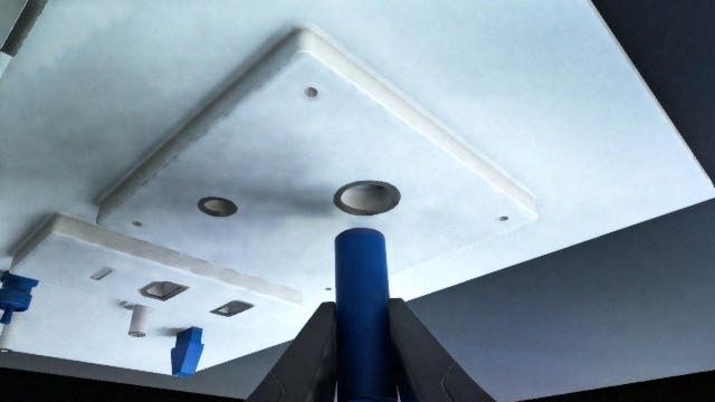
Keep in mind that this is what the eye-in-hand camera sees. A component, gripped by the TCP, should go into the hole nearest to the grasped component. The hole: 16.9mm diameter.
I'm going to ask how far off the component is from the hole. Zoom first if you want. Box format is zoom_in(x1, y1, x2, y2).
zoom_in(130, 22, 510, 402)
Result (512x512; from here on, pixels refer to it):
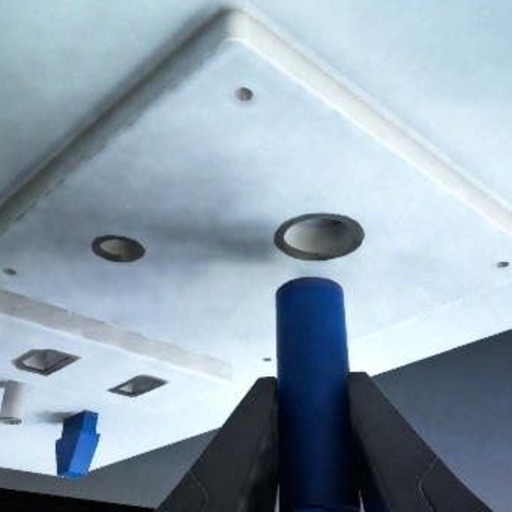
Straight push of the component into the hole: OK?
No. Shift the component 2.8 mm right and 3.1 mm closer to the camera. Then slide it straight in.
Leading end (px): [309, 292]
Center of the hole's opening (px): [319, 237]
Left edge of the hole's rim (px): [283, 239]
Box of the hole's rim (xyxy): [284, 218, 354, 255]
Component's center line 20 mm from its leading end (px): [313, 373]
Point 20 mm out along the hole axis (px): [322, 313]
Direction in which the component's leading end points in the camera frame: [-0.04, -0.84, 0.53]
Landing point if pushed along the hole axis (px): [307, 244]
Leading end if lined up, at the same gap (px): [321, 285]
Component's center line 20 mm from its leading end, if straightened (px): [312, 373]
